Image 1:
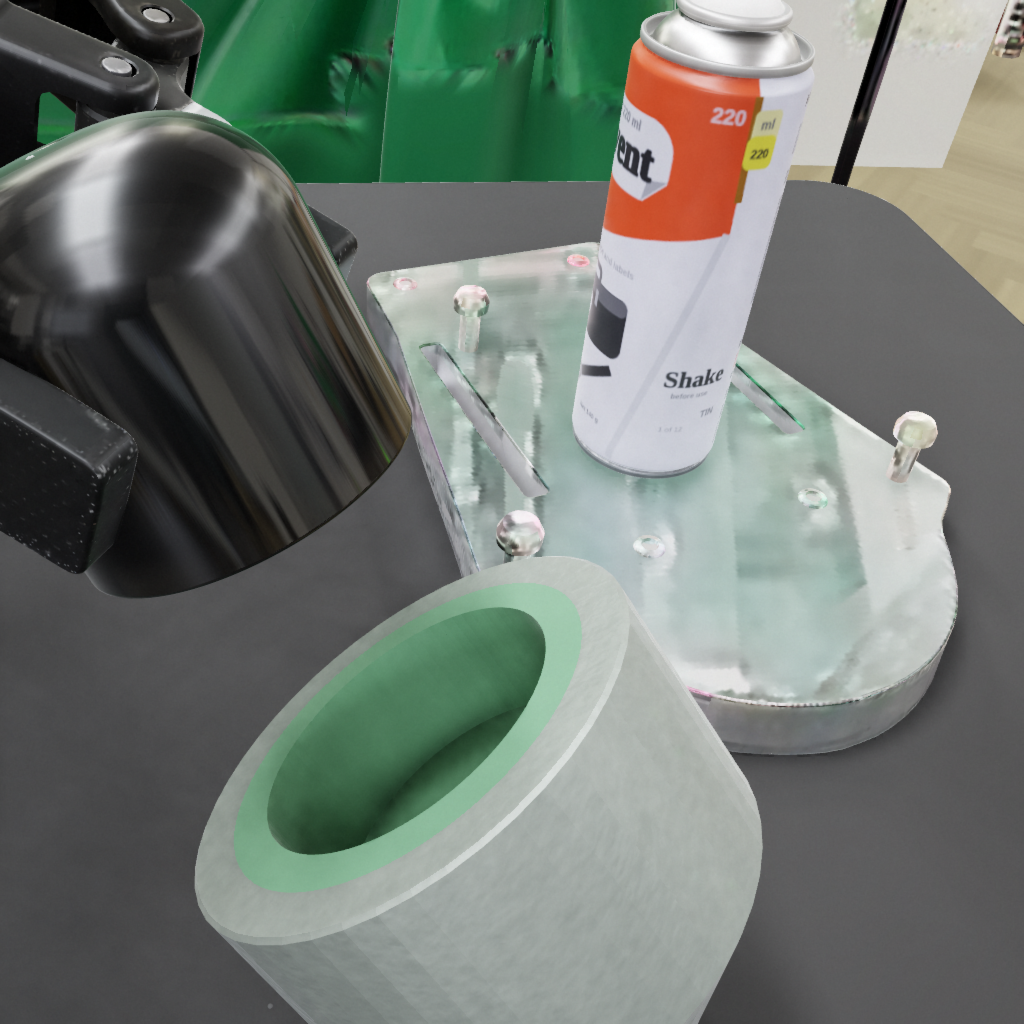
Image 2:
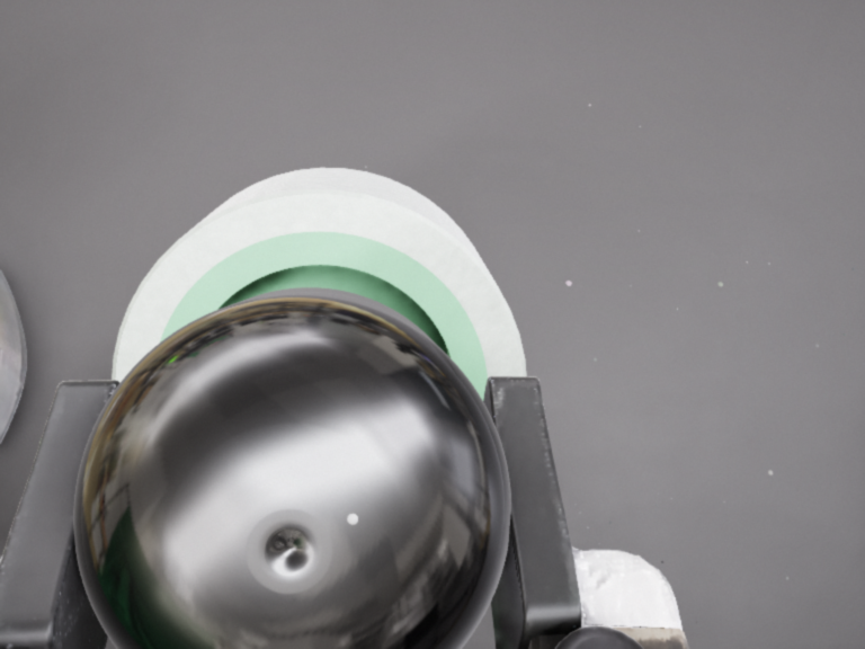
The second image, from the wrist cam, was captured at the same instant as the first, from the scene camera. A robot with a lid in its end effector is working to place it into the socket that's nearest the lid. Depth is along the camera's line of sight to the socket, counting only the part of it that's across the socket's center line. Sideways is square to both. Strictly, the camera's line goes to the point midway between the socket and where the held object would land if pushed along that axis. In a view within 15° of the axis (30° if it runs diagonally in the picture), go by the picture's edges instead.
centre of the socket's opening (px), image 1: (403, 719)
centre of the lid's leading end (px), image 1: (251, 483)
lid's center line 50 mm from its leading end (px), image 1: (62, 168)
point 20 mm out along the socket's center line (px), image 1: (336, 634)
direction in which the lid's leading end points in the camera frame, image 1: [0.36, 0.79, 0.49]
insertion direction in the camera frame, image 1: [0.53, 0.77, 0.35]
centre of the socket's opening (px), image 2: (322, 397)
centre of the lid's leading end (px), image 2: (310, 455)
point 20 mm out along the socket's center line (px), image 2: (316, 431)
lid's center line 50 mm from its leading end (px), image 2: (291, 542)
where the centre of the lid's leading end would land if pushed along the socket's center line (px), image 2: (325, 362)
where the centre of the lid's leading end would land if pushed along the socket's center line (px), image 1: (433, 716)
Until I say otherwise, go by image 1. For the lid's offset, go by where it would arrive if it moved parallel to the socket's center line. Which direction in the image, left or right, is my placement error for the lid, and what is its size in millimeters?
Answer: Right, 4 mm
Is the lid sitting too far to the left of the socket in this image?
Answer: No
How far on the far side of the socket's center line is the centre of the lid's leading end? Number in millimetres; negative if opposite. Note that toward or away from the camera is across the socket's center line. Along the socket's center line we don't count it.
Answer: -6
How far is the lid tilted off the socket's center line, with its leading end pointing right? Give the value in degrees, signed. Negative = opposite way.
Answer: -6
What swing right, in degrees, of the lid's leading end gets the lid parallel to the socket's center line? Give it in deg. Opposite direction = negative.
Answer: 6
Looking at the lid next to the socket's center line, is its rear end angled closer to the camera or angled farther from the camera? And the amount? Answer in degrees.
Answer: closer, 10°
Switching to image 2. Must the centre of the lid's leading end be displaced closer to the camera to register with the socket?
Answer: no
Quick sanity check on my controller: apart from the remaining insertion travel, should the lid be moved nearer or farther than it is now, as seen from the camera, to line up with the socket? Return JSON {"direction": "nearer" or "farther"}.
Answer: {"direction": "farther"}
